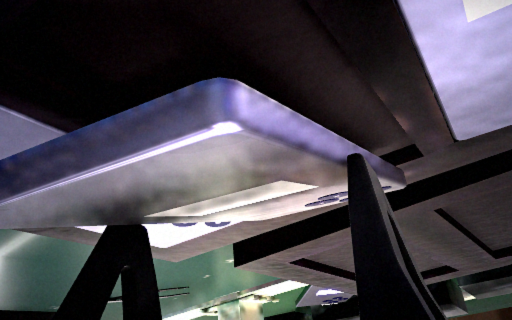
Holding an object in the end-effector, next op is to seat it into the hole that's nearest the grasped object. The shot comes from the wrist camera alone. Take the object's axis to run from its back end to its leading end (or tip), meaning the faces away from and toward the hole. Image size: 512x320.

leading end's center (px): (250,176)
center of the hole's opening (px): (263,116)
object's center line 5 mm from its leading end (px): (253,191)
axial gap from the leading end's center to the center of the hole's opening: 25 mm
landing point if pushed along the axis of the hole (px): (243,112)
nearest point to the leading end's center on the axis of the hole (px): (272,179)
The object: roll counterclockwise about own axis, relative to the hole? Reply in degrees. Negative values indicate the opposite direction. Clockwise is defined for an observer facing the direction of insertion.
-4
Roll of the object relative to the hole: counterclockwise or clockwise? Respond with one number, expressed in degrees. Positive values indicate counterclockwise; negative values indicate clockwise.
-4
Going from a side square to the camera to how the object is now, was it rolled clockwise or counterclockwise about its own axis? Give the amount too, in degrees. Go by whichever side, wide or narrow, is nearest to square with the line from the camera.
26° counterclockwise
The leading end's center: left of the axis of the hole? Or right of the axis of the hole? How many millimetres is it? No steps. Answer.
7 mm left
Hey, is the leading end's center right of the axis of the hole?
no
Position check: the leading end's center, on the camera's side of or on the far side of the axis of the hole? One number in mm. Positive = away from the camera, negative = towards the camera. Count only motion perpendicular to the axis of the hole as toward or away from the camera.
-5
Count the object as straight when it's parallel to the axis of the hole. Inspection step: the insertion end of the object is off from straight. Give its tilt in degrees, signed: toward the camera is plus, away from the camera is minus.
15°
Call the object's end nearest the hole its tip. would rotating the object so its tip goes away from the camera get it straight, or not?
yes
